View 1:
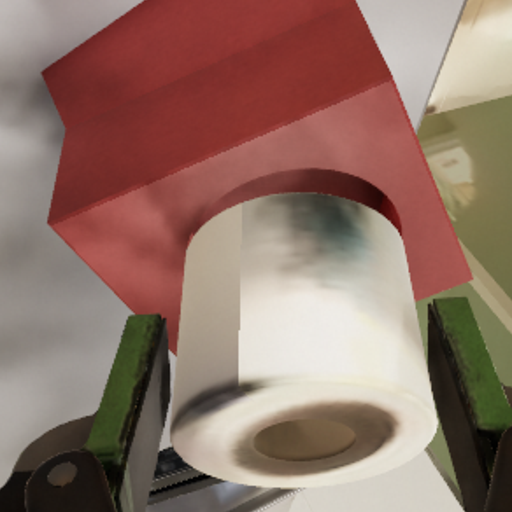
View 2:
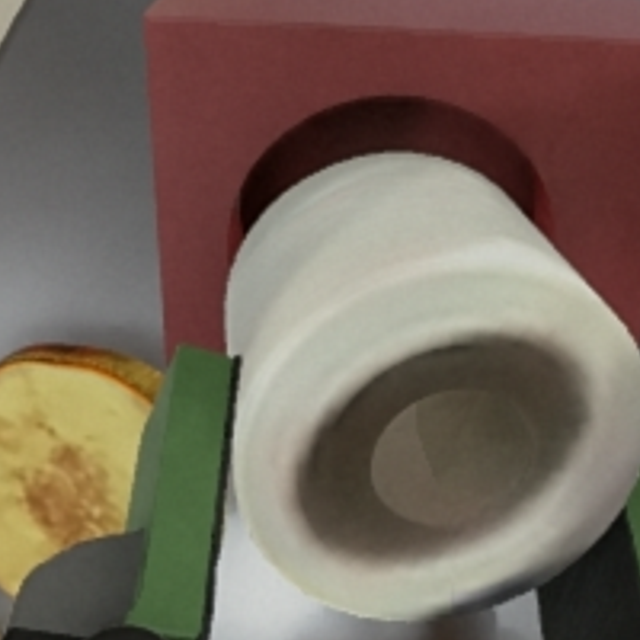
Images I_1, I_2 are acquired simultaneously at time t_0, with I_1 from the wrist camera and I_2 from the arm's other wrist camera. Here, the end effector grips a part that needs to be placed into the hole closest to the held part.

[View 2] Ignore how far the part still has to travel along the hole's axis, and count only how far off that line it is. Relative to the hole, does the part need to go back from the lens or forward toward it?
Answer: Forward toward the lens, 5.8 mm.

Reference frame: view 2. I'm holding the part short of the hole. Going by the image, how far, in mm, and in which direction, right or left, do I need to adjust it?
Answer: 1.7 mm, right

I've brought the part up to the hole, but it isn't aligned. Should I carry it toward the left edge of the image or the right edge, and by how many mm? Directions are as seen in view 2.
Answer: The right edge, 1.7 mm

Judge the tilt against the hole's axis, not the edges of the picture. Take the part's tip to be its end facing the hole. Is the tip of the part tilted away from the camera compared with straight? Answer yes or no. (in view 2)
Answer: yes

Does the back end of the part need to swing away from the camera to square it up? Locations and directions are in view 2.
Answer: Yes

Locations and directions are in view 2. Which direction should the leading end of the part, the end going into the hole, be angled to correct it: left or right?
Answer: right

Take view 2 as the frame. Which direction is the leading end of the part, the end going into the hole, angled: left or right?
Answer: left

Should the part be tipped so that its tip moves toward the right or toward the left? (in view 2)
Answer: Its tip should move toward the right.
